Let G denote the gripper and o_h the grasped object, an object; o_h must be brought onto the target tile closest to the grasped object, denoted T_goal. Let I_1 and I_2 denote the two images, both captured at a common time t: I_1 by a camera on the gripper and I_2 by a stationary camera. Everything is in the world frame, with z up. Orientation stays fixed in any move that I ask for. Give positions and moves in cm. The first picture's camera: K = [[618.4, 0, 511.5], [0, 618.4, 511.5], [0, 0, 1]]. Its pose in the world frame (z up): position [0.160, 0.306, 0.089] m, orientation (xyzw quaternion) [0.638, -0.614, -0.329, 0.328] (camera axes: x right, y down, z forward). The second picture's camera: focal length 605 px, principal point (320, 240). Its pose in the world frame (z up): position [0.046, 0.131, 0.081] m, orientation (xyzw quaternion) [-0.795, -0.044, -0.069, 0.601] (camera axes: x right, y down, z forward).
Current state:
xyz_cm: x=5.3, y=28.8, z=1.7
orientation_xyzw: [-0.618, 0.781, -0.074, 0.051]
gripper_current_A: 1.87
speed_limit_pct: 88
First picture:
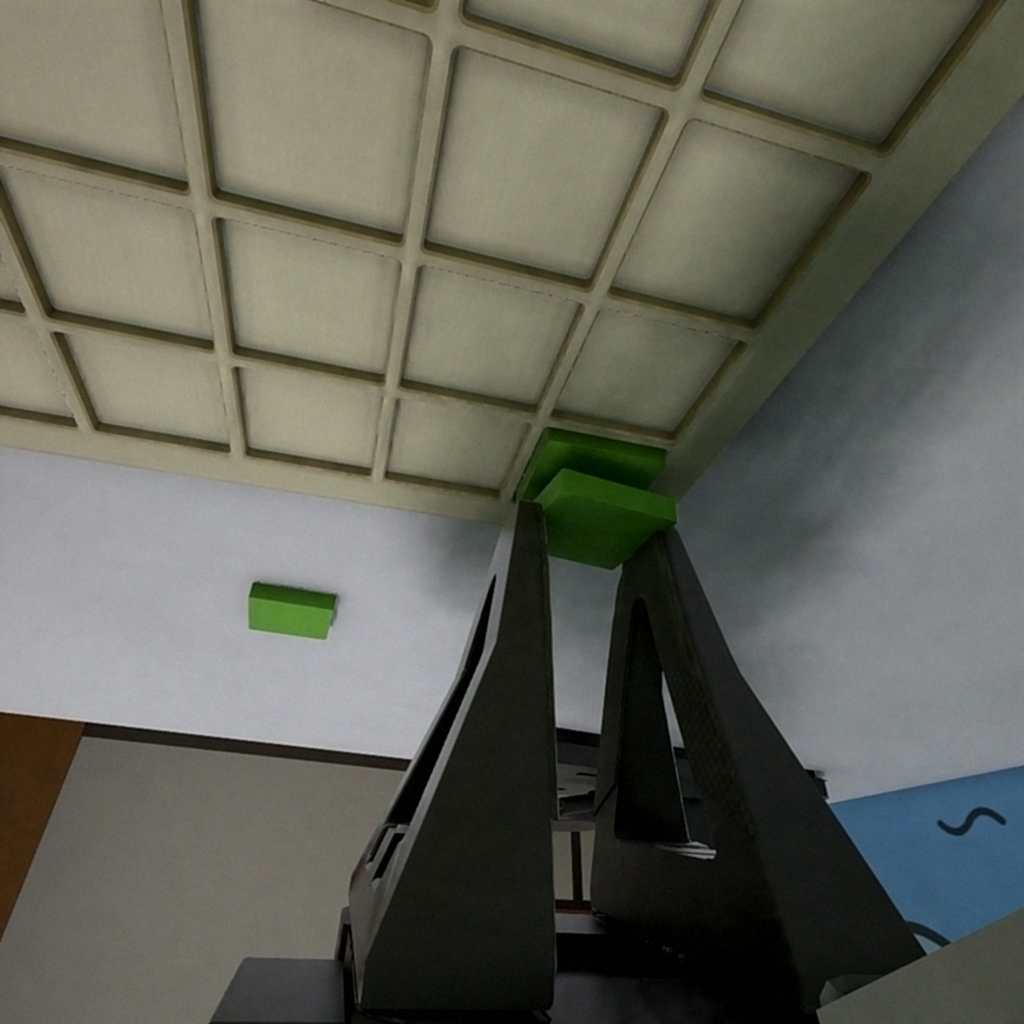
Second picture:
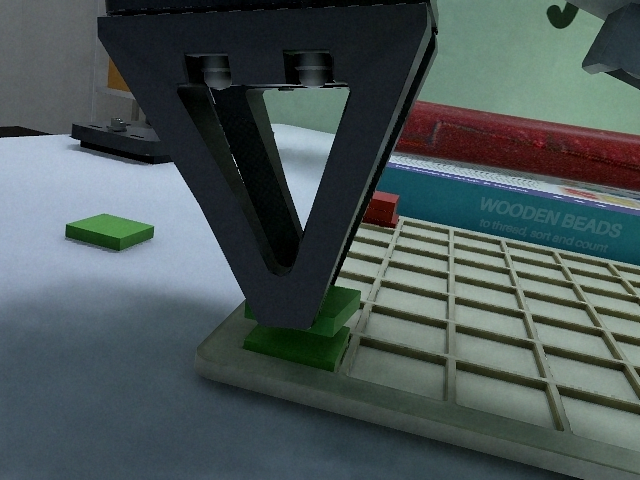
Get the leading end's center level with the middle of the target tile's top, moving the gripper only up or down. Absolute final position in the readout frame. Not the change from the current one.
x=5.3, y=28.8, z=1.1

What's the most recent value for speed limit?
88%

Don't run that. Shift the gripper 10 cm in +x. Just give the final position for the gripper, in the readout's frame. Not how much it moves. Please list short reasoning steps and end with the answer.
Now at x=5.3, y=28.8, z=1.7
Move by x=10.0, y=0.0, z=0.0
x: 5.3 + 10.0 = 15.3
y: 28.8 + 0.0 = 28.8
z: 1.7 + 0.0 = 1.7
So: x=15.3, y=28.8, z=1.7
